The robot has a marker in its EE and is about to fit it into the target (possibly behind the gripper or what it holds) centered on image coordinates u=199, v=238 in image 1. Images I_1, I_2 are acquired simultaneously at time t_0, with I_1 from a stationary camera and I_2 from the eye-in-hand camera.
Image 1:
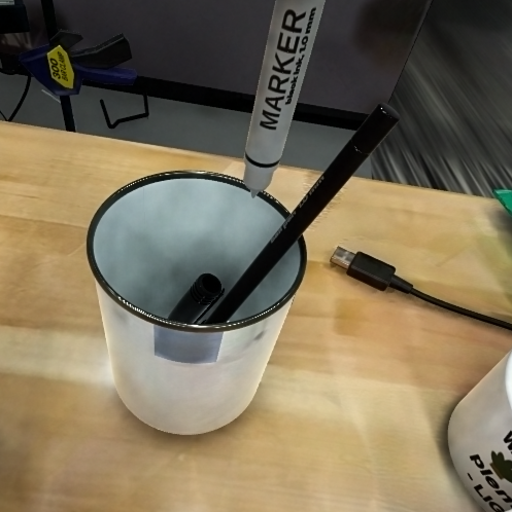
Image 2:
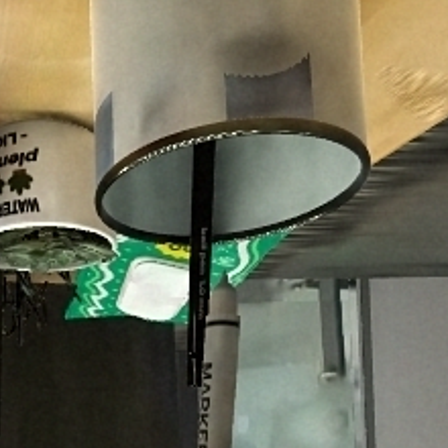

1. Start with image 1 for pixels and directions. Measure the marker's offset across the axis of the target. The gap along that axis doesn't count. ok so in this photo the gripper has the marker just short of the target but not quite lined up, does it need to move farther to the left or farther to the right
farther to the left

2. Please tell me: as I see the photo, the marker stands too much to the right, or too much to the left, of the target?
Too much to the right

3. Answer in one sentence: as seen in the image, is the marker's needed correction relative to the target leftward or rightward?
Its needed correction is leftward.

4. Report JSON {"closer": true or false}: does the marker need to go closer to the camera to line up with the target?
{"closer": true}

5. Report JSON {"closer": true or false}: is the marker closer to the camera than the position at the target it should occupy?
{"closer": false}

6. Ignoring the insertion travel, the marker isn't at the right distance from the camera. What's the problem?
It's too far from the camera.

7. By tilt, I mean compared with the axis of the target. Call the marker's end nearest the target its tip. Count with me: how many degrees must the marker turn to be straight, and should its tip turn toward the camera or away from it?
5 degrees, toward the camera.

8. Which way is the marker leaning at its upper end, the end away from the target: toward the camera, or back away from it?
Toward the camera

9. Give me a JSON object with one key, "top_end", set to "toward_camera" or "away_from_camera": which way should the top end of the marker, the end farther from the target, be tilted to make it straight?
{"top_end": "away_from_camera"}
